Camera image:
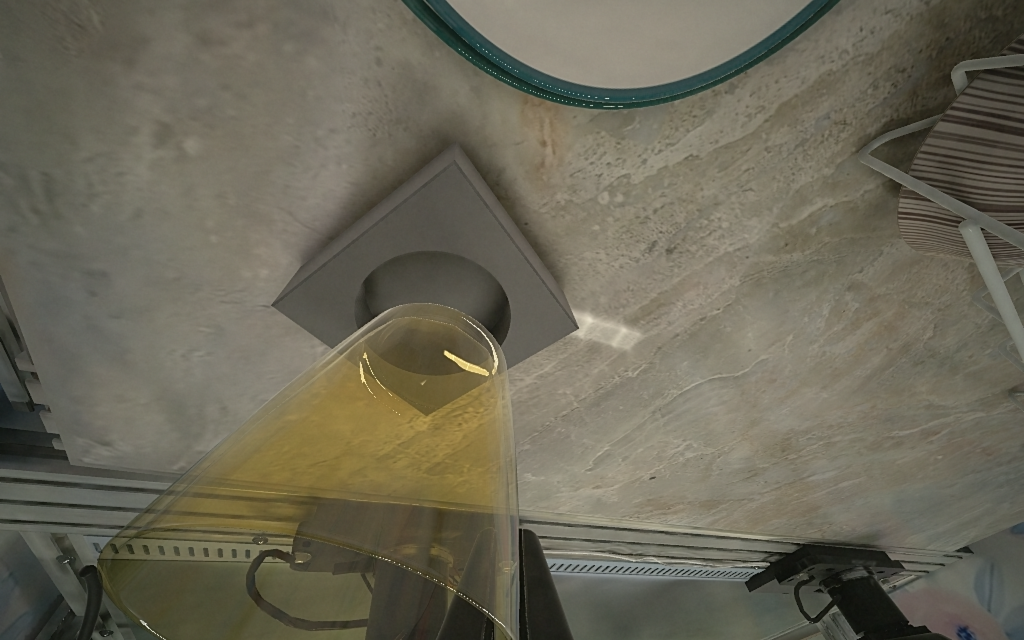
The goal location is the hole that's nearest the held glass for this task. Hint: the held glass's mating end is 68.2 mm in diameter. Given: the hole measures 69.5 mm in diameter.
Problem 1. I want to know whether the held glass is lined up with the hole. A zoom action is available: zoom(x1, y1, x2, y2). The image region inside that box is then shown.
zoom(170, 50, 760, 640)
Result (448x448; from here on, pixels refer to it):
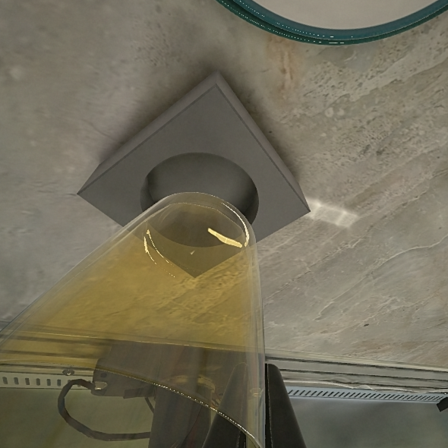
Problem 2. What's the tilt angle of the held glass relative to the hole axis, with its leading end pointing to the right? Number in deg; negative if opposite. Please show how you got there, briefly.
Leading end at x=200, y=239
50 mm back along its center line: x=167, y=317
If it were straight, that would be at x=193, y=323
The difference has a component of 26.3 px to the left
At about 2.57 px/mm, that's 26.3 / 2.57 = 10.2 mm
Its rear end leans asin(10.2 / 50) = 12° that way, so its leading end points to the right
So: 12
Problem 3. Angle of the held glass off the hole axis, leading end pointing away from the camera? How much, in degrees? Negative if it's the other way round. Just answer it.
3
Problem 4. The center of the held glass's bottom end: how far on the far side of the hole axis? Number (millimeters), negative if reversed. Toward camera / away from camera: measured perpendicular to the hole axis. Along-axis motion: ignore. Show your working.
Leading end at x=200, y=239, hole at x=201, y=205
Gap along the axis ≈ 21.8 mm
Pushed straight in, it lands at x=203, y=215
Its miss has a component of 9.5 px further from the camera
Scale that way ≈ 1.31 px/mm
Offset = 9.5 / 1.31 = 7.3 mm
So: 7.3
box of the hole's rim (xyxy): [140, 152, 258, 247]
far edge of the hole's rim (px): x=197, y=247
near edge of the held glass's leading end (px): x=206, y=192
